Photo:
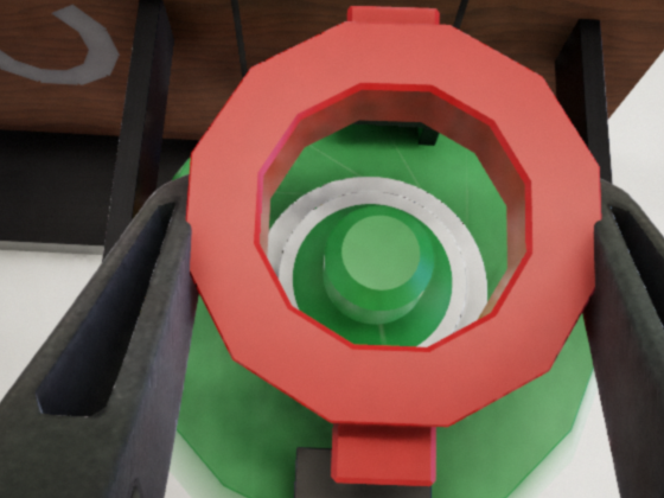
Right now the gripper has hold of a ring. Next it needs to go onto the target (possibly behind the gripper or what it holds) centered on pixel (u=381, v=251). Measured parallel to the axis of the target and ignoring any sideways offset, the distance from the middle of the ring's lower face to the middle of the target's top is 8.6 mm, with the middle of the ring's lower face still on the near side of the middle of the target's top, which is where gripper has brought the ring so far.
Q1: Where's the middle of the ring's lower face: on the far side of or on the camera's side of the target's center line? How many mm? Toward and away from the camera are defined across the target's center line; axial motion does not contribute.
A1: 0 mm
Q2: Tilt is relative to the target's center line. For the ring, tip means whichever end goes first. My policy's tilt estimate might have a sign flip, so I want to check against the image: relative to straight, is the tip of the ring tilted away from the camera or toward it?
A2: The tip is tilted away from the camera.
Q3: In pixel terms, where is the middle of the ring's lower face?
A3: (387, 234)
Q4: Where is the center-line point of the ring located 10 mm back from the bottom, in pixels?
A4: (391, 219)
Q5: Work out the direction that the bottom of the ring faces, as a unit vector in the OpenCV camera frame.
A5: [0.00, 0.21, 0.98]
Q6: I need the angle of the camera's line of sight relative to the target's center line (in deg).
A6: 19
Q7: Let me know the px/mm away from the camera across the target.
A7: 5.3
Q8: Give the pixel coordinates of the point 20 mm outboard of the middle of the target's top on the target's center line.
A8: (394, 211)
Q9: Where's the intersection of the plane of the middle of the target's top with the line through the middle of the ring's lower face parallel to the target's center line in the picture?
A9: (382, 250)
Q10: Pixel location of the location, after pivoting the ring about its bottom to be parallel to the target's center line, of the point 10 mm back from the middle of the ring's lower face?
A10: (394, 212)
